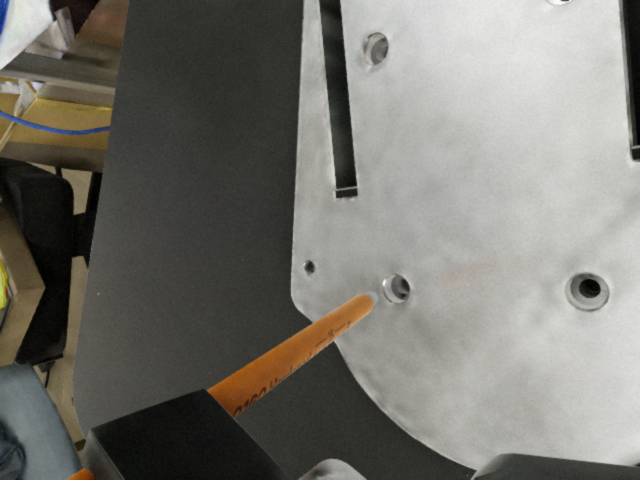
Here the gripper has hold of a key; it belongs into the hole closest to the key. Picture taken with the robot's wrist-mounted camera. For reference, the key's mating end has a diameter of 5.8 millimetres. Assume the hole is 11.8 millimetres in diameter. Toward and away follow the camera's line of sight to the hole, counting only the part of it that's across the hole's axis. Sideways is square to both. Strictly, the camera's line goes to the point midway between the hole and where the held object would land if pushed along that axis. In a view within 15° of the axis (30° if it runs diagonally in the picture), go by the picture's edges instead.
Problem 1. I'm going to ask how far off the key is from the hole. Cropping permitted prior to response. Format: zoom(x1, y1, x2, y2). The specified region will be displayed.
zoom(300, 260, 420, 380)
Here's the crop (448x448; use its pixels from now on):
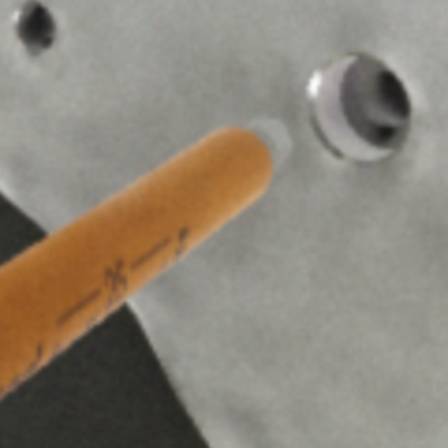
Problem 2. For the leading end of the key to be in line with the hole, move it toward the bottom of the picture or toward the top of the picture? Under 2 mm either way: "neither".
neither
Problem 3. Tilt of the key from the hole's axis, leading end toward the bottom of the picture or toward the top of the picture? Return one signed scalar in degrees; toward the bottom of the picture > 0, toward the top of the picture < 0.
-6
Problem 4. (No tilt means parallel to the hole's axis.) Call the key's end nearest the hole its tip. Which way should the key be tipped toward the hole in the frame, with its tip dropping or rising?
dropping
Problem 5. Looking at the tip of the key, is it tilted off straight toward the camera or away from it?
Away
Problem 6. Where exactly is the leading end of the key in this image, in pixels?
[272, 138]
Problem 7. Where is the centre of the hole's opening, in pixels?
[358, 109]
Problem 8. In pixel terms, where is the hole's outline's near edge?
[403, 93]
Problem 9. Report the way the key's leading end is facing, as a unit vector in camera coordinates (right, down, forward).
[0.41, -0.11, 0.90]
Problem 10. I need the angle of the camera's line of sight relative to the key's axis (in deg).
23°
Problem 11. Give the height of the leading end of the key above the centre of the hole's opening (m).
0.0191 m
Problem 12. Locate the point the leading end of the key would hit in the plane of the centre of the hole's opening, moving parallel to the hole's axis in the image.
[359, 107]
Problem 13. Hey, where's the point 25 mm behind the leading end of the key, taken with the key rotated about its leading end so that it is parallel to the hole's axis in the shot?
[133, 188]
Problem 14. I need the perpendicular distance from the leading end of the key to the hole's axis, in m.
0.0002 m
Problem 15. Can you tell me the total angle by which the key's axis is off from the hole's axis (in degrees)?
13°
